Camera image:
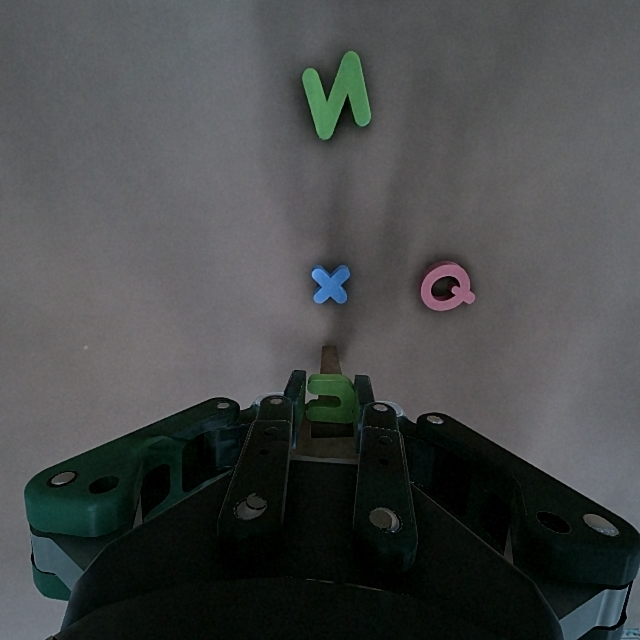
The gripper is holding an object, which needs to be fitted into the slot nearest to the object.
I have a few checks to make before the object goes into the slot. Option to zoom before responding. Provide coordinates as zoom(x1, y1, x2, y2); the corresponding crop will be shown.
zoom(260, 350, 380, 470)
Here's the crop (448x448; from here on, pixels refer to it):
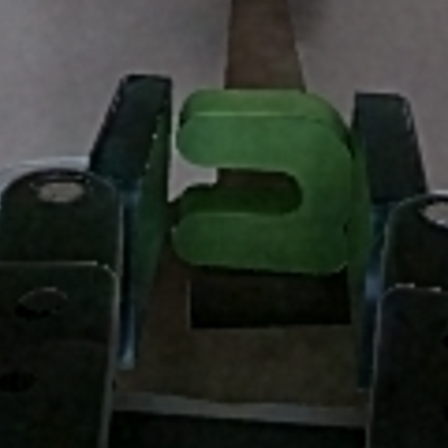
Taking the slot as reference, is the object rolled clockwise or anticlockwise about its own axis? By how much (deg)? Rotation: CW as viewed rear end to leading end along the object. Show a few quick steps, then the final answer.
Across its leading end, its midline runs from (188, 256) to (342, 259)
Matched to the slot, that would run from (188, 257) to (341, 257)
So it's rolled about 3° clockwise
Answer: clockwise, 3°
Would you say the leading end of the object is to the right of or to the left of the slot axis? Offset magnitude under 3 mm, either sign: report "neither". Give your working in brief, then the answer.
Leading end at (265, 257), slot at (279, 300)
Gap along the axis ≈ 4.8 mm
Pushed straight in, it lands at (265, 283)
Its miss has a component of 13.1 px to the left
Scale that way ≈ 7.18 px/mm
Offset = 13.1 / 7.18 = 1.8 mm
Answer: neither
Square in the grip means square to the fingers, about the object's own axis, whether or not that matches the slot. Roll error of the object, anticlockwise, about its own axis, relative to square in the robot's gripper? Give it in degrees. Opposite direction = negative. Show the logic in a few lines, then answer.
Across its leading end, its midline runs from (188, 256) to (342, 259)
Square in the fingers, that would run from (188, 255) to (342, 259)
So it's rolled about 1° anticlockwise
Answer: 1
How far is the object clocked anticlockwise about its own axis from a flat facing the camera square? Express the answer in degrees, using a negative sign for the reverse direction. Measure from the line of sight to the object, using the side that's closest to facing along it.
0
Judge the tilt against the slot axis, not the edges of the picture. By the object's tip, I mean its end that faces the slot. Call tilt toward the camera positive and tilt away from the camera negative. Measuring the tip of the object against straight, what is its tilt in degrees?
+14°
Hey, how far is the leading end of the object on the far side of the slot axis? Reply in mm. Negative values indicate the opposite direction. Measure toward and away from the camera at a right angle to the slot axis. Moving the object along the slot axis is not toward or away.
3.2
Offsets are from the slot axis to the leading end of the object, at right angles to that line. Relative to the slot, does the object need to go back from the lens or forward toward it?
Forward toward the lens, 3.2 mm.
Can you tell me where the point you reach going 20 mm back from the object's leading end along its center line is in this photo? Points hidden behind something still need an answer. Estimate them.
(266, 123)
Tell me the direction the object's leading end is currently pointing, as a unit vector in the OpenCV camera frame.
[0.00, 0.97, 0.23]
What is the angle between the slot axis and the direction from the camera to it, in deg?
44°
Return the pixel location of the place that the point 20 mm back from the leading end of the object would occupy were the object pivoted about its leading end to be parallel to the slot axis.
(262, 143)
